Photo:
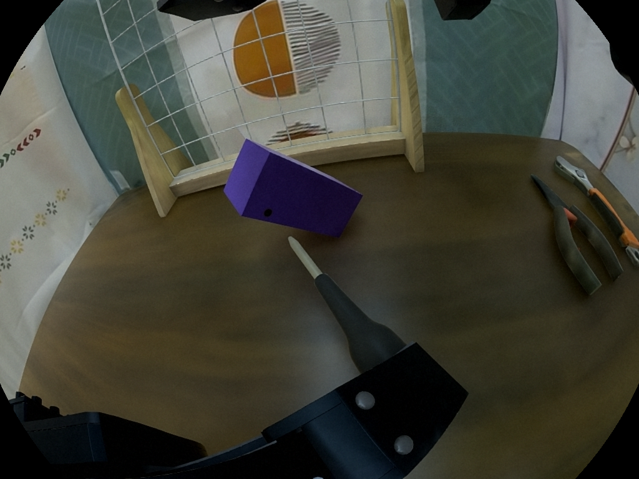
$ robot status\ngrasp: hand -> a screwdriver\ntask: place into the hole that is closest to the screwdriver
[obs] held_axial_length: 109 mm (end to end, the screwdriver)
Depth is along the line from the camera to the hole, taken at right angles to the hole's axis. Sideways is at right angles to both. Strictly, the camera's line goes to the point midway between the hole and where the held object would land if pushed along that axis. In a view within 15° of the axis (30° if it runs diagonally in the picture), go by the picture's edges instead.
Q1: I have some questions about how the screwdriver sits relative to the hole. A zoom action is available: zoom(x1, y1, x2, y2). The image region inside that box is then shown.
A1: zoom(250, 180, 350, 280)
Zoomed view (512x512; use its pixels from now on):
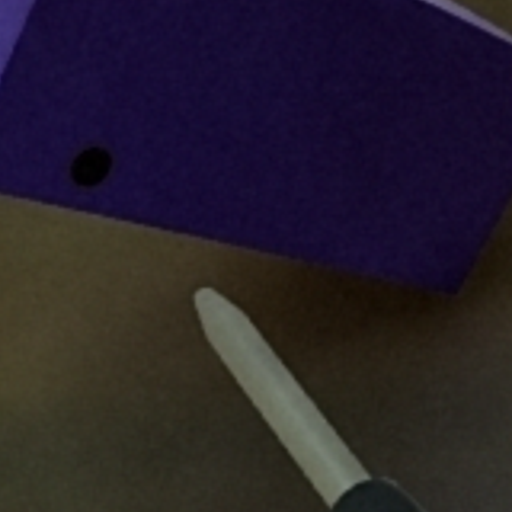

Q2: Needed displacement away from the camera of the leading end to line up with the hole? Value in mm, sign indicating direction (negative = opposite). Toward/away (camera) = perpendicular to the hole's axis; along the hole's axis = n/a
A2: -2.1
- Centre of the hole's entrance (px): (91, 167)
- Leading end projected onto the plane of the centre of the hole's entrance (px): (96, 180)
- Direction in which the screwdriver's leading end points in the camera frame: [-0.50, -0.56, 0.66]
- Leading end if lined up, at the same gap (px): (198, 282)
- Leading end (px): (203, 296)

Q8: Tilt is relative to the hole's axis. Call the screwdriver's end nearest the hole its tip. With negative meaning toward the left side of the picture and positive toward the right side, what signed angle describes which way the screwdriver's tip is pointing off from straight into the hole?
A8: +4°

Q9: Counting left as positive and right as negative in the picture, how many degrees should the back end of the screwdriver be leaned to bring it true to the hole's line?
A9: -4°
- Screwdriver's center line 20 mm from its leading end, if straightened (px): (301, 400)
